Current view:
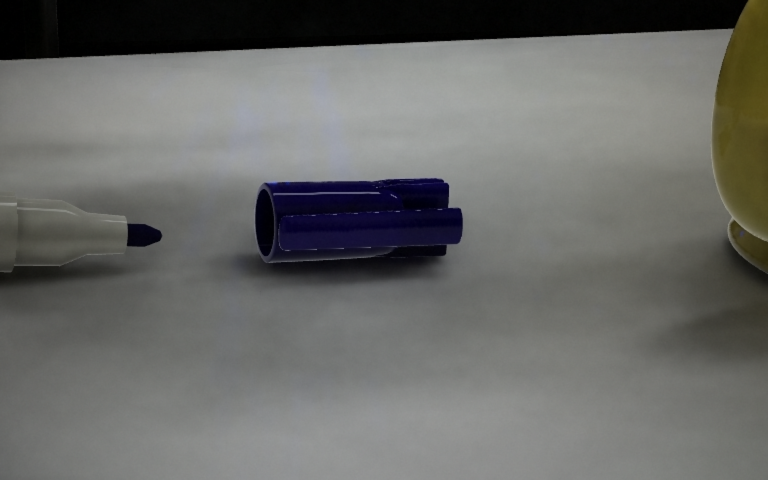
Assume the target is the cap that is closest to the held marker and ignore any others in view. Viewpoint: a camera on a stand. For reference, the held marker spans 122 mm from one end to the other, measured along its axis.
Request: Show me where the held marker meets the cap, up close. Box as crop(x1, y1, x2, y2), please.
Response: crop(0, 80, 330, 410)
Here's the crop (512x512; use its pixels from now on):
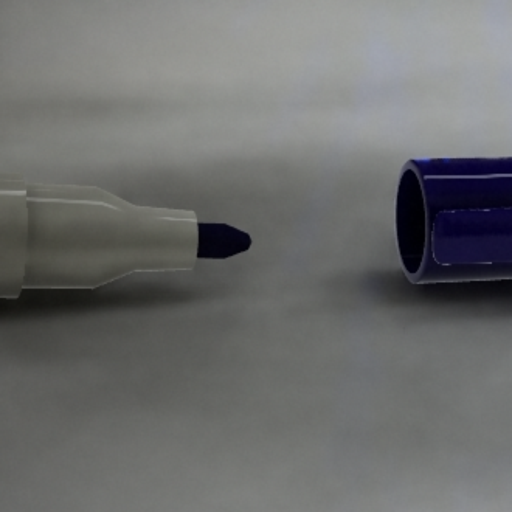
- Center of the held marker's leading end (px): (252, 241)
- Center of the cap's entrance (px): (410, 221)
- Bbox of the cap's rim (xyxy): [396, 168, 425, 273]
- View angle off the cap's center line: 74 deg
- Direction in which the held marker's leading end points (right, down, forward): [0.93, 0.03, 0.35]
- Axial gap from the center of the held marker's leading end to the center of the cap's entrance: 20.2 mm
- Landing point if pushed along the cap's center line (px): (409, 236)
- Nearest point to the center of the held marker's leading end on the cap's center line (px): (253, 226)
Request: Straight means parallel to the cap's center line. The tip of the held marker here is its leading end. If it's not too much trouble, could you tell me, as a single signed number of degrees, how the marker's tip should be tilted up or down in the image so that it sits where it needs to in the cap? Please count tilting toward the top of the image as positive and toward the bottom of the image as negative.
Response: +4°
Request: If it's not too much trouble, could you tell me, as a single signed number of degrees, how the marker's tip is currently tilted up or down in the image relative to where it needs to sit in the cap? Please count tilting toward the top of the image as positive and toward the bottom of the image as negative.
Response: -4°
